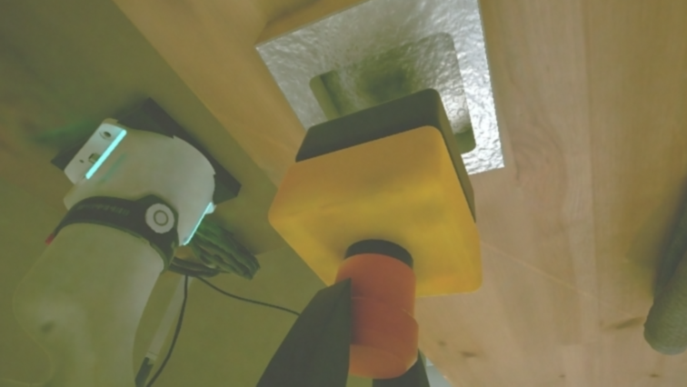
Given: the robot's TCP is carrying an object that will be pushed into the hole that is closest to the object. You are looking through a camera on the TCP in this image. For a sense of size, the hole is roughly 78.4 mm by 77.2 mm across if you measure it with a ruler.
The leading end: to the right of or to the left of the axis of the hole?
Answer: left

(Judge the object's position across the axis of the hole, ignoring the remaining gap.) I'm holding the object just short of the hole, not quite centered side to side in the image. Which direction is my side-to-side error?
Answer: Leftward.

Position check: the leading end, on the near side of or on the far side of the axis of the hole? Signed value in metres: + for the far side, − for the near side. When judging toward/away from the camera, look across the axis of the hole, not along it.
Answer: 0.0111

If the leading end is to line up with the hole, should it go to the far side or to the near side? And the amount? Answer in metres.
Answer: 0.0111 m to the near side

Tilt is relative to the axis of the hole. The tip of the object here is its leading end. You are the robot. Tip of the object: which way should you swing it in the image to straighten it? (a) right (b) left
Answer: b

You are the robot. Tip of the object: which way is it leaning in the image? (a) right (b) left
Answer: a

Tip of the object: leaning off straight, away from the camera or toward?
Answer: Away

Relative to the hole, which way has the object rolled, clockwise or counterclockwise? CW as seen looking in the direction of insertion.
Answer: counterclockwise

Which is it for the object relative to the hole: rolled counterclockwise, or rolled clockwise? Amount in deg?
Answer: 4° counterclockwise

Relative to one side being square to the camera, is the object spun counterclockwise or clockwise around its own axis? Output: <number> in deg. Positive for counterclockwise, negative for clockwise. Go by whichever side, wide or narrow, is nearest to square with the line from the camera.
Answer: 29
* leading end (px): (392, 159)
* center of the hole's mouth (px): (396, 117)
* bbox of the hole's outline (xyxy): [305, 27, 477, 178]
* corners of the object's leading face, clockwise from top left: (307, 126), (436, 83), (473, 191), (362, 212)
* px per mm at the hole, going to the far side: 1.5
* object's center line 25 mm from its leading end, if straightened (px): (392, 192)
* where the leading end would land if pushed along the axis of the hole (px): (393, 132)
